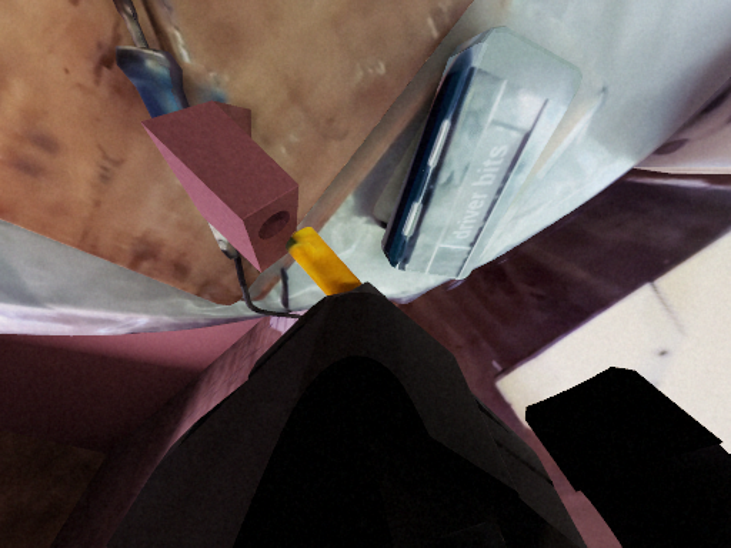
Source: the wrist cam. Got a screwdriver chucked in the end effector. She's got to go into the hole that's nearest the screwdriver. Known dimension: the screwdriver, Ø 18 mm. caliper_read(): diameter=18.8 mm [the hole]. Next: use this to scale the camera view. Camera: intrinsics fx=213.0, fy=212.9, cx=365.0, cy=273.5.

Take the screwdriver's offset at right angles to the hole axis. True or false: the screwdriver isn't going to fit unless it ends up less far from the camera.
True
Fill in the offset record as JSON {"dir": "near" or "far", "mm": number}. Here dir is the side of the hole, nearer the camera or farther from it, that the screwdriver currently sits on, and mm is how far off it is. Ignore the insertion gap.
{"dir": "far", "mm": 8}
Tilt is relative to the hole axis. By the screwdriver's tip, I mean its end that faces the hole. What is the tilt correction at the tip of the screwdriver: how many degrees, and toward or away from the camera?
4° toward the camera
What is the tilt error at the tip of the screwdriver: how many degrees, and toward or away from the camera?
4° away from the camera
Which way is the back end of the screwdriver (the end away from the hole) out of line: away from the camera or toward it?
Toward it
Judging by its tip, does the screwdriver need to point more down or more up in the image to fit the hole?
down
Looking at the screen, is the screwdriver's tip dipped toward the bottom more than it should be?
No
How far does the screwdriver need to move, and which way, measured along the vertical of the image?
4 mm toward the bottom
